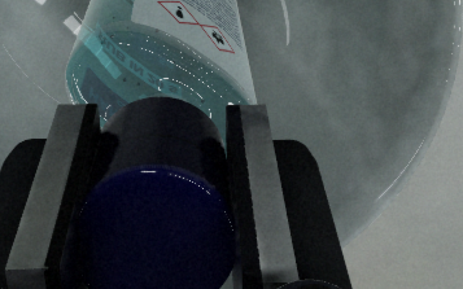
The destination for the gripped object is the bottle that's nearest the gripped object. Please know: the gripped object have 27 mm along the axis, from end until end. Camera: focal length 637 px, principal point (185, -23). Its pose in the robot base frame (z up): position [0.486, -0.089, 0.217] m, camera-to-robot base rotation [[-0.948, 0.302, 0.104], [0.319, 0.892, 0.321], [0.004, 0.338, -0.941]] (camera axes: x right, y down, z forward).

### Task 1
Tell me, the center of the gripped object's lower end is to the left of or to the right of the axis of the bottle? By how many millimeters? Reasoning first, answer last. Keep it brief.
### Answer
Leading end at (160, 156), bottle at (164, 123)
Gap along the axis ≈ 22.5 mm
Pushed straight on, it lands at (163, 94)
Its miss has a component of 2.7 px left
Scale that way ≈ 4.57 px/mm
Offset = 2.7 / 4.57 = 0.6 mm
Final answer: Left, 0.6 mm
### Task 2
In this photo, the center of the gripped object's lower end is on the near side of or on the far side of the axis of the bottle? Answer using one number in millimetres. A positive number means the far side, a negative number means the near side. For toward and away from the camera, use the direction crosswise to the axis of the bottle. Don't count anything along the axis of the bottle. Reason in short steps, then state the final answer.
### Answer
Leading end at (160, 156), bottle at (164, 123)
Gap along the axis ≈ 22.5 mm
Pushed straight on, it lands at (163, 94)
Its miss has a component of 29.4 px to the near side
Scale that way ≈ 3.98 px/mm
Offset = 29.4 / 3.98 = 7.4 mm
Final answer: -7.4
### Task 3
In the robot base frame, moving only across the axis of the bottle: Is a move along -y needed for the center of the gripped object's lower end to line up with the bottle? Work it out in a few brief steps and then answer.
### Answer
Move right ≈ 0.6 mm, along [-0.93, 0.37, 0.00]
Move to the far side ≈ 7.4 mm, along [0.37, 0.93, 0.00]
y: 0.6 × 0.37 + 7.4 × 0.93 = 7.1 mm
Final answer: No
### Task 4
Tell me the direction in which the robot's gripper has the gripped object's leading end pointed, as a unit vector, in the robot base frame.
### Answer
[0.04, 0.12, -0.99]
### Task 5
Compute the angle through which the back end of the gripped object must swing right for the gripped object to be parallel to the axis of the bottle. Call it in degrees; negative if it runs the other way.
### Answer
0
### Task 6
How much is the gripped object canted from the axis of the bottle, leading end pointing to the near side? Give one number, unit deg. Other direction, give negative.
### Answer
-8
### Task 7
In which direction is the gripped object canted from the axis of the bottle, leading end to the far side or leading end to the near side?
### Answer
Far side
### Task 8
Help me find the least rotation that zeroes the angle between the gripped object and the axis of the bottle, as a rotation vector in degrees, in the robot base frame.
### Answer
[-7, 2, 0]
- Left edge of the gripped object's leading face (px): (94, 153)
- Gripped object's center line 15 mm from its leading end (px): (156, 202)
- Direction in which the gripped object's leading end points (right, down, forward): [0.00, -0.21, 0.98]
